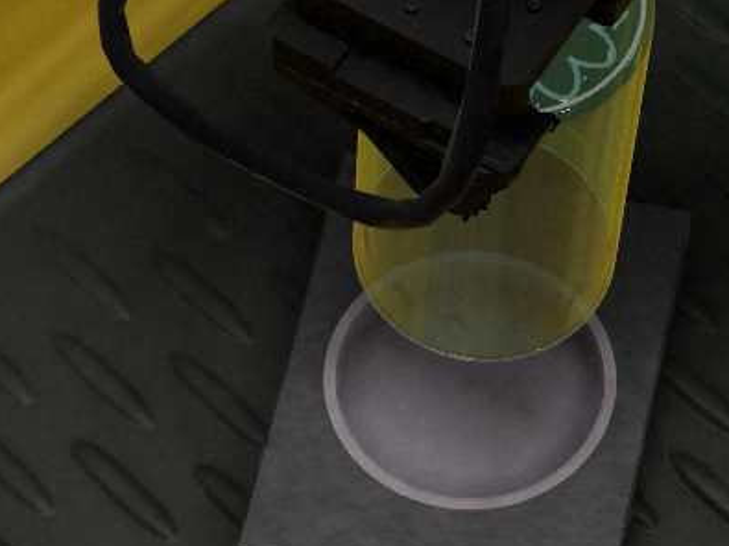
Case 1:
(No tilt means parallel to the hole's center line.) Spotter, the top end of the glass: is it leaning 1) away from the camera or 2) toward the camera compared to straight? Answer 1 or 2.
2
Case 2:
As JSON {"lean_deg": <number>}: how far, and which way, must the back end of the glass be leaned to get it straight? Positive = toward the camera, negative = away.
{"lean_deg": -3}
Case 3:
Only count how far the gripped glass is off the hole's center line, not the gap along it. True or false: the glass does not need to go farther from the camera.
True
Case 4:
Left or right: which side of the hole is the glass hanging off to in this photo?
right
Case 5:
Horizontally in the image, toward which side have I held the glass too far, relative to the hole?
The right.
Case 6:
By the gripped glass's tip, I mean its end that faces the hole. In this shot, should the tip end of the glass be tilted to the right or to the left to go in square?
It should be tilted to the right.
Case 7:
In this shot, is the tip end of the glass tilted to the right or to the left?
It's tilted to the left.
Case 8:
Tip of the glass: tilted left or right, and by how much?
Left by 3°
